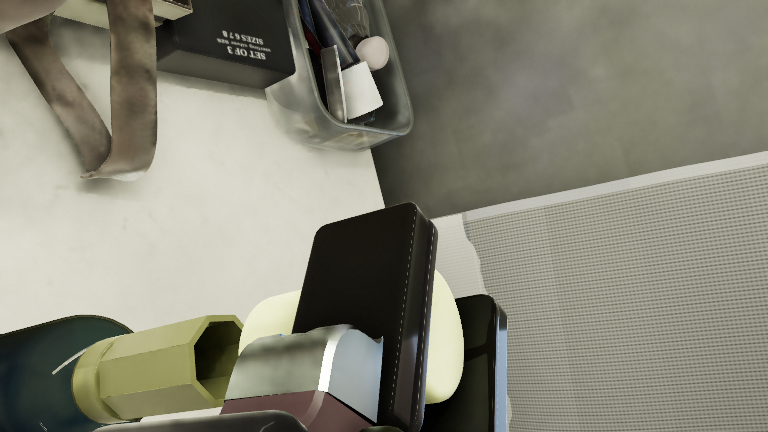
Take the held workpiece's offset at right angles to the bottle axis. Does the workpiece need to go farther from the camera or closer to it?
Farther from the camera, by 2 mm.
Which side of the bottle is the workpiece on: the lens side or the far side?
the lens side
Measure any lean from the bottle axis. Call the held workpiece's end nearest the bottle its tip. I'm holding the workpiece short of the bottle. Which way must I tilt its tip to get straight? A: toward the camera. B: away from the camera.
B
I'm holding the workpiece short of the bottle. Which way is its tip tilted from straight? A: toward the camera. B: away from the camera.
A
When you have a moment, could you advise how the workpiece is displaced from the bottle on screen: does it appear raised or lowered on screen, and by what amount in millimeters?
Lowered, 2 mm
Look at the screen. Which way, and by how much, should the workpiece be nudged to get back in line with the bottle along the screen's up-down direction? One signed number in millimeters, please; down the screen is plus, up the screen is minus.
-2 mm
